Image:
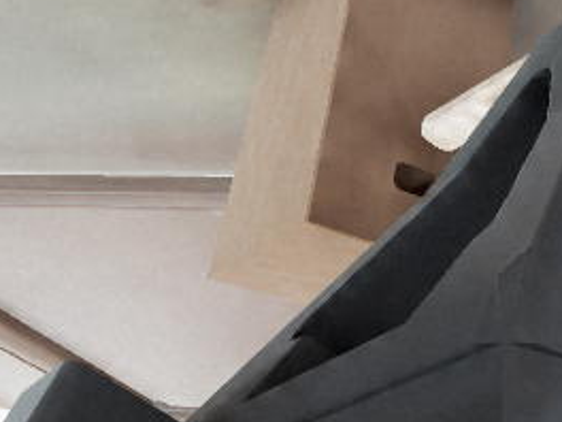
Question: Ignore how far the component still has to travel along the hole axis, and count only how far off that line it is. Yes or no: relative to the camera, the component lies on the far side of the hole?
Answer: Yes
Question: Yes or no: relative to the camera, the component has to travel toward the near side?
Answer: Yes
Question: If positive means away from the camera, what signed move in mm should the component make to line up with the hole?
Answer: -3 mm
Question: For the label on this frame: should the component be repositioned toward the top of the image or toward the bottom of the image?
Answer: Bottom
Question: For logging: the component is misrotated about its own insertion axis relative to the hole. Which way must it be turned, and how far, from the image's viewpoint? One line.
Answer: counterclockwise 17 degrees
